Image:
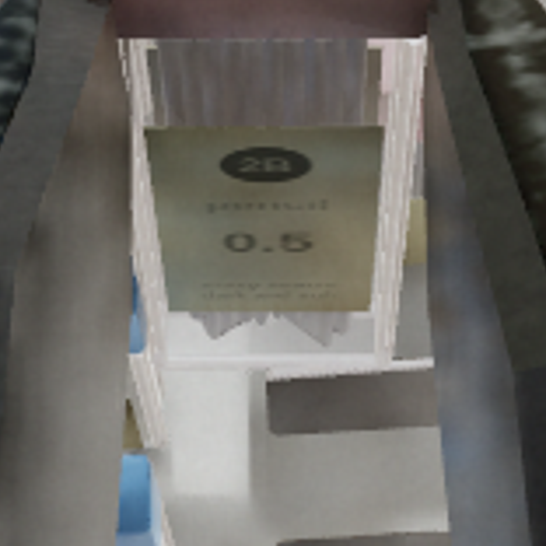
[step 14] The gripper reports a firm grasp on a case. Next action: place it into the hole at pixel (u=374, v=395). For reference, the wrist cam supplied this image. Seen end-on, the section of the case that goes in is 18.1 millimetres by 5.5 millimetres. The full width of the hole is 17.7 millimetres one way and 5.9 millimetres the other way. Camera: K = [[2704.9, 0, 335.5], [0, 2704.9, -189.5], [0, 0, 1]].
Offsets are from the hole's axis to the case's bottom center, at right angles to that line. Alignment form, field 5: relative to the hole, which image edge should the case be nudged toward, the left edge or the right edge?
Right edge

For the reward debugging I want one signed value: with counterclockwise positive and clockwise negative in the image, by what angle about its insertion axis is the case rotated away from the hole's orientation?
-3°

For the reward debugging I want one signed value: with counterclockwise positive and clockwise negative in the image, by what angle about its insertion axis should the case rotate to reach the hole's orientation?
3°
